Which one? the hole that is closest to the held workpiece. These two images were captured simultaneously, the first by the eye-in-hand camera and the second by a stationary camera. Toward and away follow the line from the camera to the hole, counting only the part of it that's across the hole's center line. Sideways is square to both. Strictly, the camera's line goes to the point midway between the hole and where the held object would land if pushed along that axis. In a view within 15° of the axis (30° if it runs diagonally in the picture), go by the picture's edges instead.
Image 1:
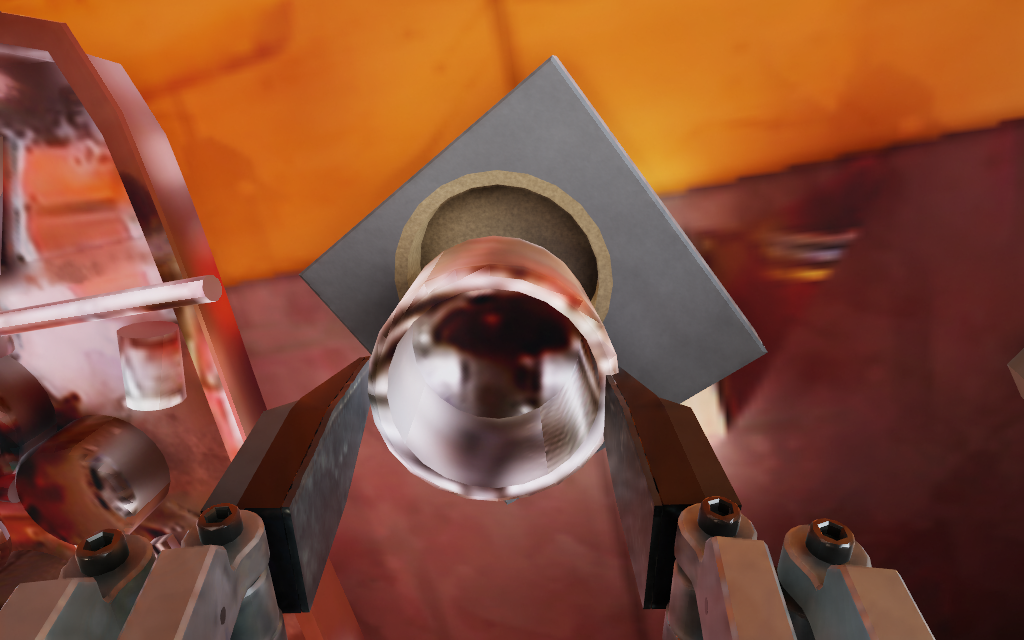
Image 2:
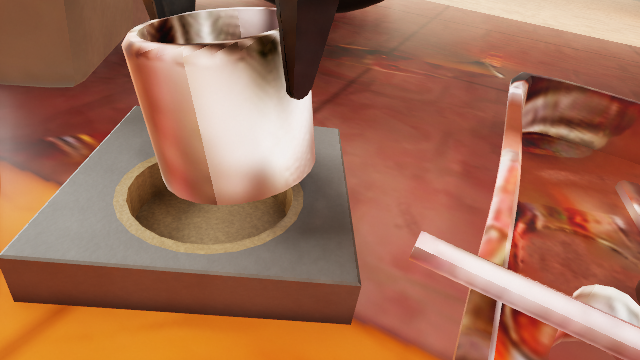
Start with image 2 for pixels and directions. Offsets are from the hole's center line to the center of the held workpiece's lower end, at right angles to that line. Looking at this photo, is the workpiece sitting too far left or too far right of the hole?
It's sitting too far right.
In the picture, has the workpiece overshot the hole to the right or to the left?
It has overshot to the right.
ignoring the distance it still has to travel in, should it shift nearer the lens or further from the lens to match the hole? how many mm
nearer the lens, 8 mm
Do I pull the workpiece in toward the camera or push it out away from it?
Pull it in toward the camera, 8 mm.
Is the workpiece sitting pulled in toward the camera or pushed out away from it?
Pushed out away from the camera, 8 mm.
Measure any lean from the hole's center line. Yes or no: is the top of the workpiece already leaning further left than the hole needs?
yes
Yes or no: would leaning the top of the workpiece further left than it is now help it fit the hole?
no
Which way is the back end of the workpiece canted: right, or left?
It's canted left.
